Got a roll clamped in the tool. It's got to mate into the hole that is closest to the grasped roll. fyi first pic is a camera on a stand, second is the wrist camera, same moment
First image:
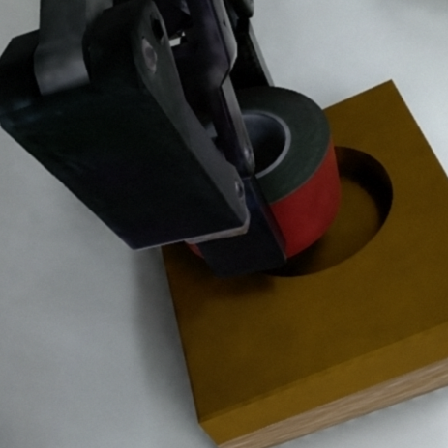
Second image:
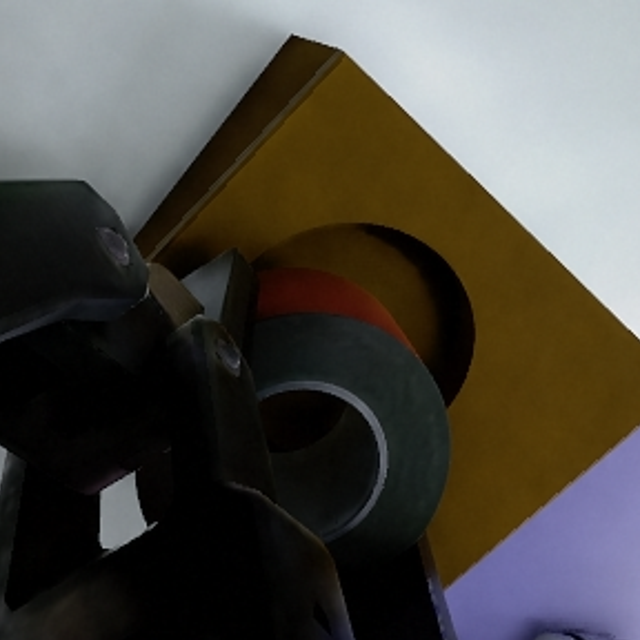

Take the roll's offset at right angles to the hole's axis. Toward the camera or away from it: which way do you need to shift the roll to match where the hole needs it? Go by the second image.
Toward
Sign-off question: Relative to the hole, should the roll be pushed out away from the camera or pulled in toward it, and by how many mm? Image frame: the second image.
In toward the camera, 6 mm
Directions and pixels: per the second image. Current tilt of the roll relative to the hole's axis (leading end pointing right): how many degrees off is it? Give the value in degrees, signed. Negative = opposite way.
-7
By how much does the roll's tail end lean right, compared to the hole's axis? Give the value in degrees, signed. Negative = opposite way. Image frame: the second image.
7
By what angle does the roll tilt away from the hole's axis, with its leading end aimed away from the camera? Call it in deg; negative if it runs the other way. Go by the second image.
4
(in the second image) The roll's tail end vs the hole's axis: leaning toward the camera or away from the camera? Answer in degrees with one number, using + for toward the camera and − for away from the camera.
4
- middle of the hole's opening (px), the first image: (306, 208)
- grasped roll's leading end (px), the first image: (257, 203)
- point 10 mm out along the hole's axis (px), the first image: (297, 186)
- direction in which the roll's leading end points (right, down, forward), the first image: [0.21, 0.56, 0.80]
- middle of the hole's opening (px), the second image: (345, 346)
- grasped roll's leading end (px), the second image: (283, 391)
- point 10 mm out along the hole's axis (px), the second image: (349, 371)
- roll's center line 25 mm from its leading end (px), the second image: (299, 464)
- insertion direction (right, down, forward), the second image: [-0.01, -0.26, 0.97]
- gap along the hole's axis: 6 mm
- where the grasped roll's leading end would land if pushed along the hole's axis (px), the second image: (283, 377)
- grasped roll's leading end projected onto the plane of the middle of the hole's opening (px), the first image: (263, 215)
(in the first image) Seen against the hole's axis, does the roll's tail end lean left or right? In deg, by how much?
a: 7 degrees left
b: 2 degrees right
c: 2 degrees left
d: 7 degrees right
d
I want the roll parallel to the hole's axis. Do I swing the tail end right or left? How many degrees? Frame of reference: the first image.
left, 7 degrees
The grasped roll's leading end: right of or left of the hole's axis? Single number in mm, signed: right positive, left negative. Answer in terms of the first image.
-13
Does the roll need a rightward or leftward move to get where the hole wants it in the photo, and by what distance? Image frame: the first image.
Rightward, 13 mm
